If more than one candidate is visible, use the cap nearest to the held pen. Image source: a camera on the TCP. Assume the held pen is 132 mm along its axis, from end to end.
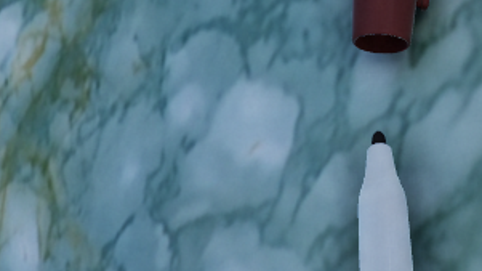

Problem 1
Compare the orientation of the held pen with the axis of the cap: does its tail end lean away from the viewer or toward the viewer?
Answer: toward
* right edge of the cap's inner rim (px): (407, 45)
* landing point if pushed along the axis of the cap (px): (385, 38)
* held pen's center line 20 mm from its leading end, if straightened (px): (369, 246)
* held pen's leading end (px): (378, 131)
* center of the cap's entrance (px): (381, 44)
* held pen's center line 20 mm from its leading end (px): (384, 238)

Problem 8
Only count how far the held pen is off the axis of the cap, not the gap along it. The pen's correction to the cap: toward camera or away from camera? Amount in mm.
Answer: Away from camera, 2.8 mm.
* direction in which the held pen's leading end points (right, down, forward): [-0.03, -0.95, 0.32]

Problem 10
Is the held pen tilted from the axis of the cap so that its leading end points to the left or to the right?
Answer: left

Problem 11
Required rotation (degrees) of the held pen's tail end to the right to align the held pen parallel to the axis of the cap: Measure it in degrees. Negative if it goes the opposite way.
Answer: -7
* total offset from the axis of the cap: 2.9 mm
